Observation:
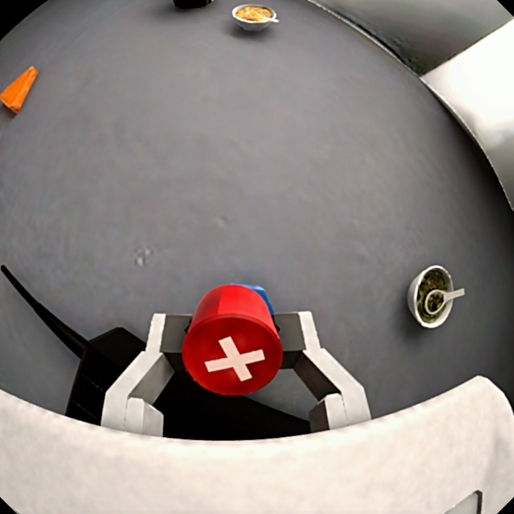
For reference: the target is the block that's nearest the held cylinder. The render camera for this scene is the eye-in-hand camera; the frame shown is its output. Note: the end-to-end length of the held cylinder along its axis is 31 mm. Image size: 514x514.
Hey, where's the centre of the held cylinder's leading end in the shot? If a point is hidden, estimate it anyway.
(232, 319)
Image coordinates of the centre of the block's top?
(243, 318)
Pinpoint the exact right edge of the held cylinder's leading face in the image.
(269, 318)
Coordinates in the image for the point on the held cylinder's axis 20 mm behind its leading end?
(232, 343)
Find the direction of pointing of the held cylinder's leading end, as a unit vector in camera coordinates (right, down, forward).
[-0.09, -0.16, 0.98]
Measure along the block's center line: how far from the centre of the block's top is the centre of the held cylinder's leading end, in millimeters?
Can't tell exactly when looking along the axis: about 8 to 20 mm. A side view would settle it.
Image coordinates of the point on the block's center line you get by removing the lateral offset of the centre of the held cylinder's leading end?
(244, 323)
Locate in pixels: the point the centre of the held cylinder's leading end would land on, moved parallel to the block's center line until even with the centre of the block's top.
(232, 314)
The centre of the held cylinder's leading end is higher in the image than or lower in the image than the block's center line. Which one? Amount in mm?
1.9 mm higher
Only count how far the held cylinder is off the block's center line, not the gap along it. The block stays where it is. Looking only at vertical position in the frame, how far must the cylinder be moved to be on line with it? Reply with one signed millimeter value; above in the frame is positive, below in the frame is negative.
-1.9 mm
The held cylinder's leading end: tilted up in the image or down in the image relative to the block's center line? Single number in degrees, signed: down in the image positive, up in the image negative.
-13
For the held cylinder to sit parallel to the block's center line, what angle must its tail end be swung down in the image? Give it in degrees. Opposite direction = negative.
-13
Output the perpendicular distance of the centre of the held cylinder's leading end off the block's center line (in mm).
5.4
